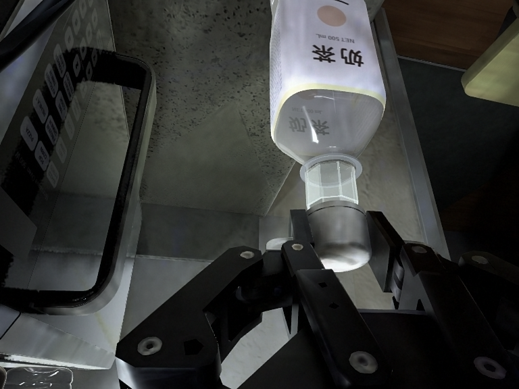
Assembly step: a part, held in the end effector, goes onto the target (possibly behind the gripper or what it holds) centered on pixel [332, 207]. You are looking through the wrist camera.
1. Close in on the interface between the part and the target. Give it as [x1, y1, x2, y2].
[270, 150, 400, 280]
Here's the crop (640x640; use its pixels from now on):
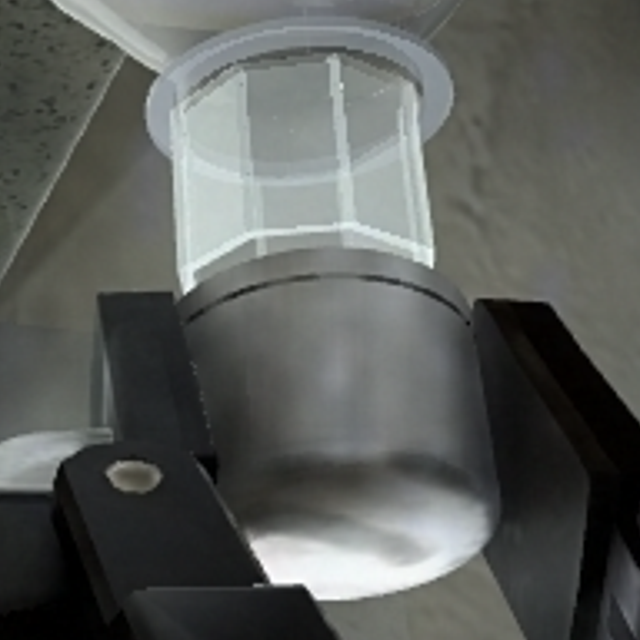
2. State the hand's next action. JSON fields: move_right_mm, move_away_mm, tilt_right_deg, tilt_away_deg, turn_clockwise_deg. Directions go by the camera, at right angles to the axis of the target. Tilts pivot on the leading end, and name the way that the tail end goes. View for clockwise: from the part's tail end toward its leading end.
{"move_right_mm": 0.0, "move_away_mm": -2.5, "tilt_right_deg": 0, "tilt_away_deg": 7, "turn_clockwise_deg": 0}
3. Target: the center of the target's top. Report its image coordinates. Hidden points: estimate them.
x=308, y=283
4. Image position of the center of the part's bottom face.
x=313, y=333
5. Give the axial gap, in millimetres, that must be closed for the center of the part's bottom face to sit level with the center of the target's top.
4.4 mm
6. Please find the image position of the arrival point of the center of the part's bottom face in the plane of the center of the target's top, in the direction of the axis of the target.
x=309, y=293
